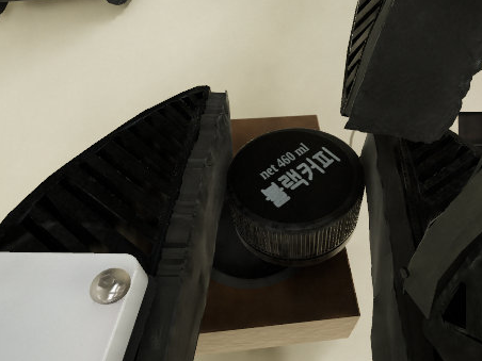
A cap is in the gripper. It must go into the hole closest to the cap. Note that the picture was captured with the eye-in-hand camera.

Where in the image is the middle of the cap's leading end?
[296, 211]

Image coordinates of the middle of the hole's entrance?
[255, 220]

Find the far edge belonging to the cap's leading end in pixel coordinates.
[293, 166]

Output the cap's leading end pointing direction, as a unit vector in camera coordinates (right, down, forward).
[-0.01, 0.68, 0.73]

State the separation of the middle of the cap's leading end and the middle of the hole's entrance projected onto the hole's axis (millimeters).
7.2 mm

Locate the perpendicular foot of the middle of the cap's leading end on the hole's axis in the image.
[254, 209]

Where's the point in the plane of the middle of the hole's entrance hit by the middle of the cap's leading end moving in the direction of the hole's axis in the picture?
[295, 222]

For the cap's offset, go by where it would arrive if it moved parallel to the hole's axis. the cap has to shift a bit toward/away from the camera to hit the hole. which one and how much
away, 1.3 mm

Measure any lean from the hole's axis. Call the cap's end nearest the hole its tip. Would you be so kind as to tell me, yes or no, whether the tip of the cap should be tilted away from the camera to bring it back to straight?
Yes

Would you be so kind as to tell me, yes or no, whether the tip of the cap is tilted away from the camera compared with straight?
No
